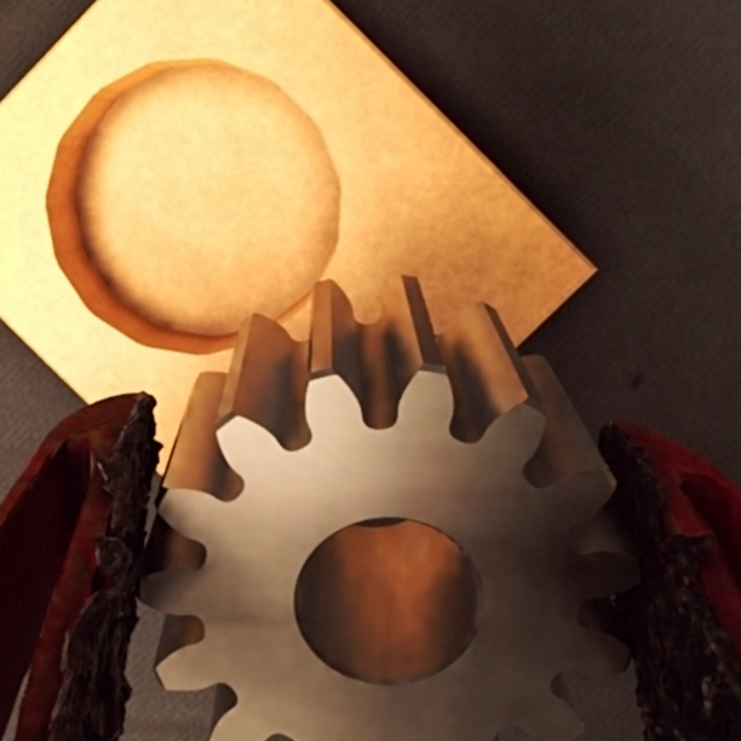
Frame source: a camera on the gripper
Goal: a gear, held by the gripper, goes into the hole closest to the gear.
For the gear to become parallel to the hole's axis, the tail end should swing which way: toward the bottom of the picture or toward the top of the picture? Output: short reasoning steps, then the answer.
Leading end at [374, 461]
20 mm back along its center line: [385, 567]
If it were straight, that would be at [379, 533]
The difference has a component of 34.8 px toward the bottom of the picture
At about 11.05 px/mm, that's 34.8 / 11.05 = 3.1 mm
Its tail end leans asin(3.1 / 20) = 9° that way, so its leading end points toward the top of the picture
=> up
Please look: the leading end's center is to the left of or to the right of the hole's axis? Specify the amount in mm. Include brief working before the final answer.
Leading end at [374, 461], hole at [192, 207]
Gap along the axis ≈ 38.0 mm
Pushed straight in, it lands at [369, 379]
Its miss has a component of 176.9 px to the right
Scale that way ≈ 6.91 px/mm
Offset = 176.9 / 6.91 = 25.6 mm
=> 25.6 mm right
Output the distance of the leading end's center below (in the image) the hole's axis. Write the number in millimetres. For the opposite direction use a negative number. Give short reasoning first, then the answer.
Leading end at [374, 461], hole at [192, 207]
Gap along the axis ≈ 38.0 mm
Pushed straight in, it lands at [369, 379]
Its miss has a component of 170.2 px toward the bottom of the picture
Scale that way ≈ 6.86 px/mm
Offset = 170.2 / 6.86 = 24.8 mm
=> +24.8
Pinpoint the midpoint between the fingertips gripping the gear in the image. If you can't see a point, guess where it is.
[374, 467]
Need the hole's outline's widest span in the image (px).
298
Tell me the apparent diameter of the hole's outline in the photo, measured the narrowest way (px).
291
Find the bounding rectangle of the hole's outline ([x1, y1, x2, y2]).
[45, 58, 339, 353]
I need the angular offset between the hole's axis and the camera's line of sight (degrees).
10
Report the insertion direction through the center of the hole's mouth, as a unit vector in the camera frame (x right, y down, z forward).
[0.05, -0.08, 1.00]
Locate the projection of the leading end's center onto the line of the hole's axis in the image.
[135, 230]
